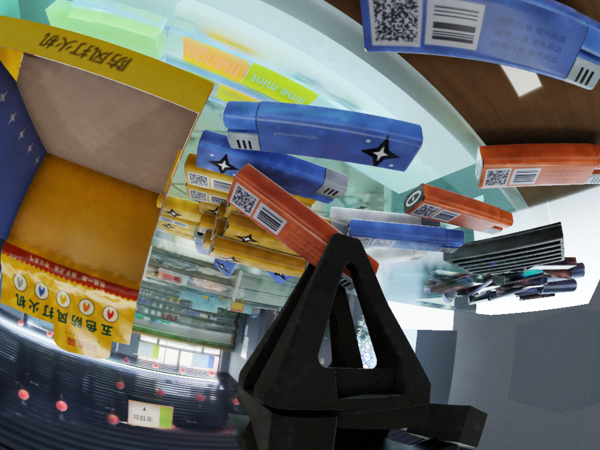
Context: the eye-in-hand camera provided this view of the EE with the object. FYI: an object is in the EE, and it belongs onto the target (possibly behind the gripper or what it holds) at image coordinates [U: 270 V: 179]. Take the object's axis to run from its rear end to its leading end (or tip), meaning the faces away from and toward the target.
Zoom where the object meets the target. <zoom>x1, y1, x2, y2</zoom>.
<zoom>110, 40, 480, 410</zoom>
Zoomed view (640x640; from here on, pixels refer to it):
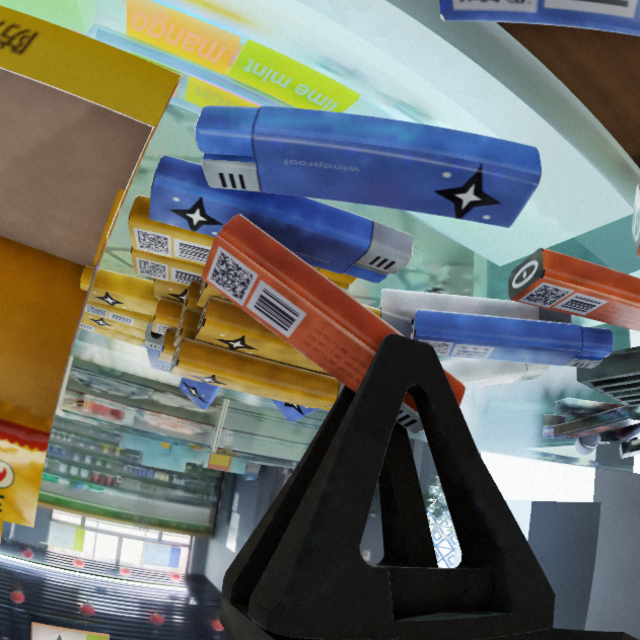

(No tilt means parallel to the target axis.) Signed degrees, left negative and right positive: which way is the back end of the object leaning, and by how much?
-21°

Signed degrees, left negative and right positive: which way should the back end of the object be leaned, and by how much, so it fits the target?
+21°

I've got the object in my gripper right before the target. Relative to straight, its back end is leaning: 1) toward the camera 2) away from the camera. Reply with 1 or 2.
1

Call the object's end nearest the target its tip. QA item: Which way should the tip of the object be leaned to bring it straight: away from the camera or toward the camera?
The tip should be leaned 20° toward the camera.

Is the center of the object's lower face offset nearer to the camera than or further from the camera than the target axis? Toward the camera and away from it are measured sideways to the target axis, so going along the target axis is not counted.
further

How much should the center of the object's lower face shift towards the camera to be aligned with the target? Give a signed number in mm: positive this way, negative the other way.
1.2

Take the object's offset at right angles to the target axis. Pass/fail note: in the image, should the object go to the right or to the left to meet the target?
To the left

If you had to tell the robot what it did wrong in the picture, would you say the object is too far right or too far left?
I'd say it's too far right.

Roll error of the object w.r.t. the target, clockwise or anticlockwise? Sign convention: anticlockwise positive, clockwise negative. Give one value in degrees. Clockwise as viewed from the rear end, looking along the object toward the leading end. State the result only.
2

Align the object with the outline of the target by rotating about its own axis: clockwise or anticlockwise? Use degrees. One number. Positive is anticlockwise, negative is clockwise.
-2
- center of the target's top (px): [277, 240]
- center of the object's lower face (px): [341, 317]
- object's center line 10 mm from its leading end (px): [326, 340]
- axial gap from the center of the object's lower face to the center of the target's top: 21.0 mm
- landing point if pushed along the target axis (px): [350, 255]
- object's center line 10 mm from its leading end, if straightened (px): [336, 349]
